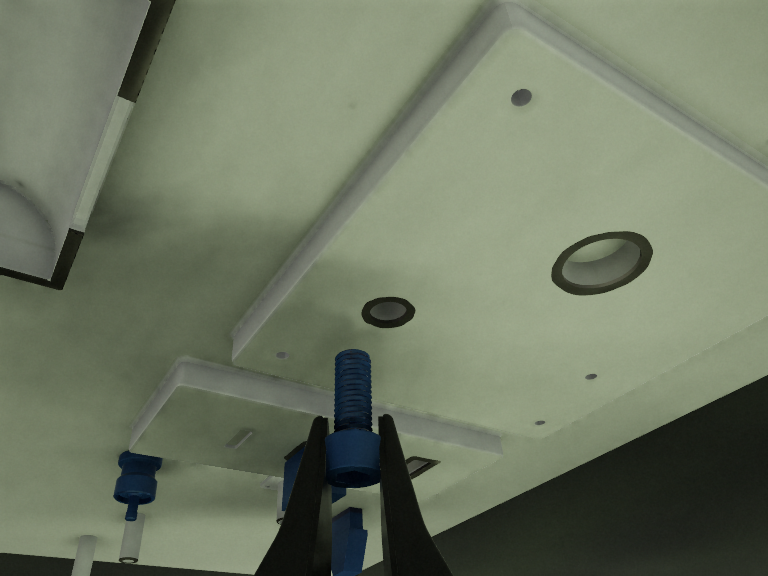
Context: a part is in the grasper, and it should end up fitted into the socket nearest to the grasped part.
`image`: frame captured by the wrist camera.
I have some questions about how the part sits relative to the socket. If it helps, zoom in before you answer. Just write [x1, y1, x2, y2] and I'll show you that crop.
[220, 260, 460, 500]
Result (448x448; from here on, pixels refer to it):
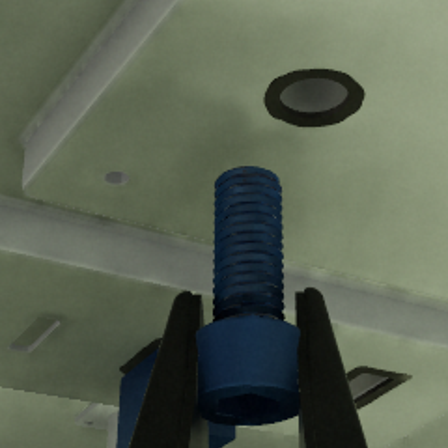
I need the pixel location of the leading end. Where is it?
(248, 183)
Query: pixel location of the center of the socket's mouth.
(314, 98)
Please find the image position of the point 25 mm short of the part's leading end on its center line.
(249, 379)
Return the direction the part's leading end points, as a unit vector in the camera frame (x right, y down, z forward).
[-0.03, -0.80, 0.59]
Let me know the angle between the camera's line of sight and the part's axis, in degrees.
59.9 degrees
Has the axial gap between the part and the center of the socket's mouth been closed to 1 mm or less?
no
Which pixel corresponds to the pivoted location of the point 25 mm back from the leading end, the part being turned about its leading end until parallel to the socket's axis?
(254, 377)
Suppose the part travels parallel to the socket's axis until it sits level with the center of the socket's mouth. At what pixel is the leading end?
(246, 117)
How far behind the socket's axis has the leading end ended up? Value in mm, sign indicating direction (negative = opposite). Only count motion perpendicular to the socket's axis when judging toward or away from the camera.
+3.4
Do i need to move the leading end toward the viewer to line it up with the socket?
yes
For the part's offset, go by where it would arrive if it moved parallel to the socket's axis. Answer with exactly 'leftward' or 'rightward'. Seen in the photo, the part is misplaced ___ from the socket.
leftward
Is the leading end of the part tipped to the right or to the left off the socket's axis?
right
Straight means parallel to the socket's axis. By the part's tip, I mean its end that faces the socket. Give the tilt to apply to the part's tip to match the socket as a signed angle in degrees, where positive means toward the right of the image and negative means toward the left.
-1.5°
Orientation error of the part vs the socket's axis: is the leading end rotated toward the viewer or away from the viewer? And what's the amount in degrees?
toward, 1.0 degrees
